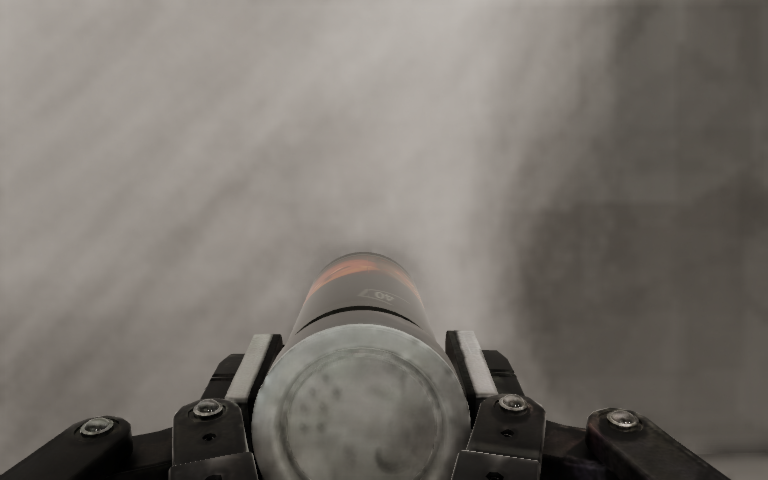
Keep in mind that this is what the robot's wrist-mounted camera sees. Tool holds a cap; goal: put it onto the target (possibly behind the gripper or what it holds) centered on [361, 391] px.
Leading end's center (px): (362, 407)
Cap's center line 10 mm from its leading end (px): (361, 427)
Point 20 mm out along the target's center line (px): (360, 427)
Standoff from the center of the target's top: 18 mm
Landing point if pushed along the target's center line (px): (363, 376)
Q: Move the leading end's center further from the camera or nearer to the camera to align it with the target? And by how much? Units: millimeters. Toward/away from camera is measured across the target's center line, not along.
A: Further, 3 mm
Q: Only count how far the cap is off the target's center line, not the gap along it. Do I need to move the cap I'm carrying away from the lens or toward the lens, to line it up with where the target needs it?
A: I need to move it away from the lens.
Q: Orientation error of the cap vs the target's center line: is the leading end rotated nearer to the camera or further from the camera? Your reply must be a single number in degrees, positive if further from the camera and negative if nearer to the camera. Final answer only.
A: 1
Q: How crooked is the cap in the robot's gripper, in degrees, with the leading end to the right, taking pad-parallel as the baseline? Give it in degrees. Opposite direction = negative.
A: 0
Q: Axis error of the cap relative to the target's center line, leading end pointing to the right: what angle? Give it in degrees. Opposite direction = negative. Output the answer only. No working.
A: 1
